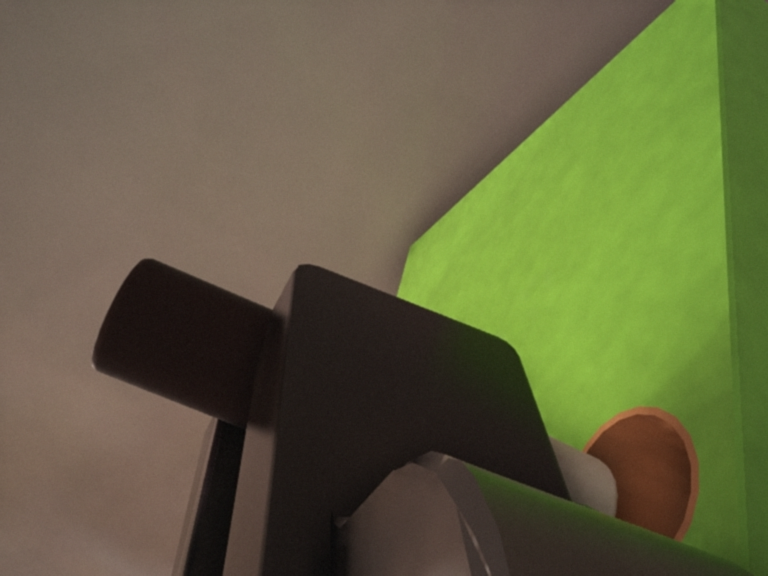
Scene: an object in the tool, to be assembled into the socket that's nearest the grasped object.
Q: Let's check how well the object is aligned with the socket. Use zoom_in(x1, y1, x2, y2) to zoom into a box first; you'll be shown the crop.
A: zoom_in(490, 316, 750, 576)
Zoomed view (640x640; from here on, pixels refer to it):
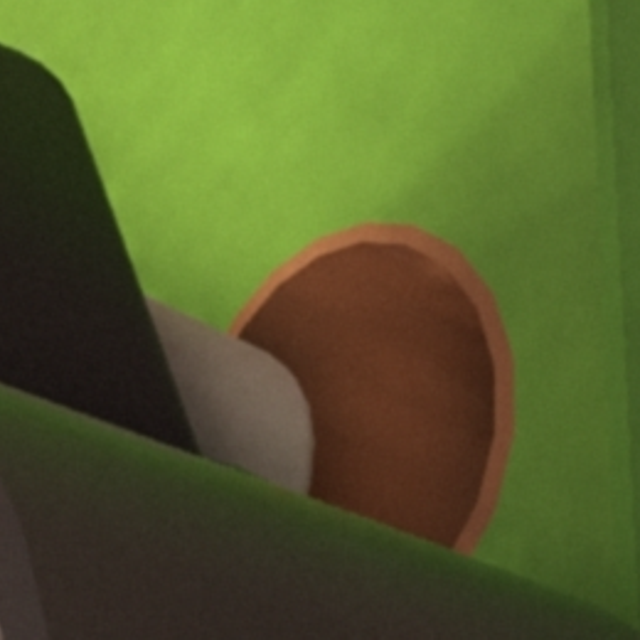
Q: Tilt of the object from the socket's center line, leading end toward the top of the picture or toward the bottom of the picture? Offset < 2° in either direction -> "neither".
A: neither
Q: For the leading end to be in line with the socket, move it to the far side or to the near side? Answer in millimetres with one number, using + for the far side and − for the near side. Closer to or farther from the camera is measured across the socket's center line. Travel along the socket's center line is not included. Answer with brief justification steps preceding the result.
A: Leading end at x=231, y=485, socket at x=331, y=433
Gap along the axis ≈ 2.9 mm
Pushed straight in, it lands at x=291, y=510
Its miss has a component of 11.3 px to the far side
Scale that way ≈ 18.46 px/mm
Offset = 11.3 / 18.46 = 0.6 mm
=> -0.6
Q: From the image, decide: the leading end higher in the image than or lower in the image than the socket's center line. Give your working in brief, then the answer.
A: Leading end at x=231, y=485, socket at x=331, y=433
Gap along the axis ≈ 2.9 mm
Pushed straight in, it lands at x=291, y=510
Its miss has a component of 87.1 px toward the bottom of the picture
Scale that way ≈ 26.83 px/mm
Offset = 87.1 / 26.83 = 3.2 mm
=> Lower
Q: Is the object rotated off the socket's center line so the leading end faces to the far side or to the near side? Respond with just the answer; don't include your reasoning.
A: Near side
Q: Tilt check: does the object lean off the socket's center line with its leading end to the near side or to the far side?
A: Near side
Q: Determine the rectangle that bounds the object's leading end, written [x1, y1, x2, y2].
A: [150, 358, 322, 620]
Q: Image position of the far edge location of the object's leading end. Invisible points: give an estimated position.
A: x=165, y=452
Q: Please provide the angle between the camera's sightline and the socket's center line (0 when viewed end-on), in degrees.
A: 50
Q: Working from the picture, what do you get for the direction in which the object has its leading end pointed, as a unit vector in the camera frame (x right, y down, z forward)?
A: [0.88, 0.44, 0.20]
